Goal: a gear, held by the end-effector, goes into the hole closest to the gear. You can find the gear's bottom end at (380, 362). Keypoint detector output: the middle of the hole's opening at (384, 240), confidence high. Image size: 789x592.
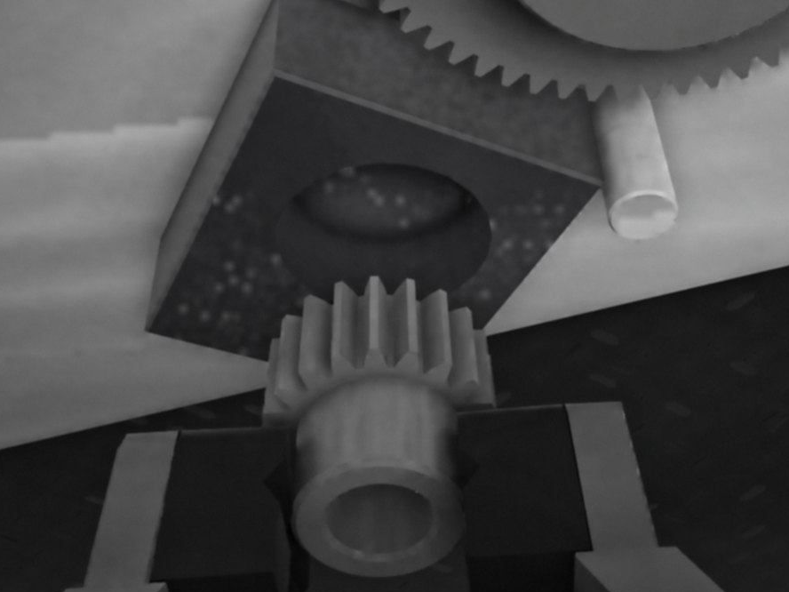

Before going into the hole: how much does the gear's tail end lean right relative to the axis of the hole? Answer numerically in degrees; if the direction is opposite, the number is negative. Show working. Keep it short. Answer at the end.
Leading end at (380, 362)
20 mm back along its center line: (380, 519)
If it were straight, that would be at (381, 543)
The difference has a component of 0.7 px left
At about 11.23 px/mm, that's 0.7 / 11.23 = 0.1 mm
Its tail end leans asin(0.1 / 20) = 0° that way
Answer: 0
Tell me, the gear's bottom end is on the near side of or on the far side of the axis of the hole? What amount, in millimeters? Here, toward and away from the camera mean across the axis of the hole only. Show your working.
Leading end at (380, 362), hole at (384, 240)
Gap along the axis ≈ 16.7 mm
Pushed straight in, it lands at (379, 241)
Its miss has a component of 0.6 px to the far side
Scale that way ≈ 5.94 px/mm
Offset = 0.6 / 5.94 = 0.1 mm
Answer: 0.1 mm to the far side
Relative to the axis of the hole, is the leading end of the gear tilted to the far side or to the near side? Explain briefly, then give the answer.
If it were straight, the gear would be seen about 54° from end-on
It's seen about 43° from end-on
Its tail end leans 54 - 43 = 11° to the near side, so its leading end points to the far side
Answer: Far side
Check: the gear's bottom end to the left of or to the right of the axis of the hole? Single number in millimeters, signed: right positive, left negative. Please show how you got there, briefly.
Leading end at (380, 362), hole at (384, 240)
Gap along the axis ≈ 16.7 mm
Pushed straight in, it lands at (379, 241)
Its miss has a component of 5.0 px left
Scale that way ≈ 8.85 px/mm
Offset = 5.0 / 8.85 = 0.6 mm
Answer: -0.6
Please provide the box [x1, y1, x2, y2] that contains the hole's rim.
[276, 163, 490, 308]
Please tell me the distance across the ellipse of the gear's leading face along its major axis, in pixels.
221
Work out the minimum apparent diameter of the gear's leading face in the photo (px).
163
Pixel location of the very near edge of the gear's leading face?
(379, 276)
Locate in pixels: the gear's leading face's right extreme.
(490, 361)
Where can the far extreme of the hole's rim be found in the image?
(384, 308)
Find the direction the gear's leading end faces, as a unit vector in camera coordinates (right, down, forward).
[-0.04, -0.57, 0.82]
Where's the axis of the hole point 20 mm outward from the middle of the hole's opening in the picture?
(385, 388)
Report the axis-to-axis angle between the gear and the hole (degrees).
11
